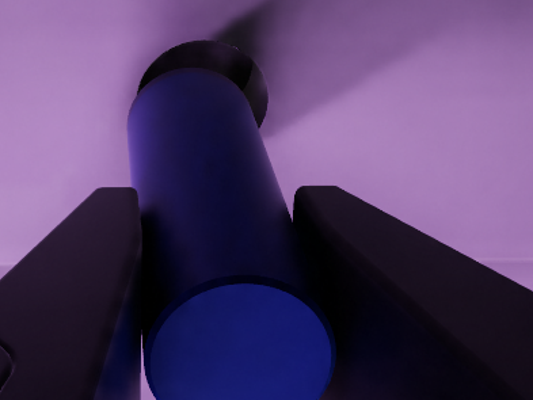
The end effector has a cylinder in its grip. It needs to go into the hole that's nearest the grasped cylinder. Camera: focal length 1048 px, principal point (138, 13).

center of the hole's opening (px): (202, 102)
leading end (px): (189, 125)
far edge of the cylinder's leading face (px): (201, 180)
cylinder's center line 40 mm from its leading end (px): (223, 303)
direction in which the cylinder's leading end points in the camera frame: [-0.03, -0.31, 0.95]
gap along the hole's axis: 2 mm
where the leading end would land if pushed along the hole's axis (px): (188, 117)
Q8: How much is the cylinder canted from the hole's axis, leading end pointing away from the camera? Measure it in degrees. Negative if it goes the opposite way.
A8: 1
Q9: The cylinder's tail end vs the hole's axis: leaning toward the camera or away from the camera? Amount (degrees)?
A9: toward, 1°
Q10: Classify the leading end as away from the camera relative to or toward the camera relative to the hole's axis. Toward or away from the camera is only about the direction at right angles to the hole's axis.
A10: away
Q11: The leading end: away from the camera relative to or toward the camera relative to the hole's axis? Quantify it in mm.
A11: away, 2 mm
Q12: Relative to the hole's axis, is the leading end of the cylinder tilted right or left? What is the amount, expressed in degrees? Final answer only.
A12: 0°
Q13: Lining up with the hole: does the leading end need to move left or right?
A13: right
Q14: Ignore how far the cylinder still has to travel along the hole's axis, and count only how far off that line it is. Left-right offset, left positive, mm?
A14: 2 mm
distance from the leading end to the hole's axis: 3 mm
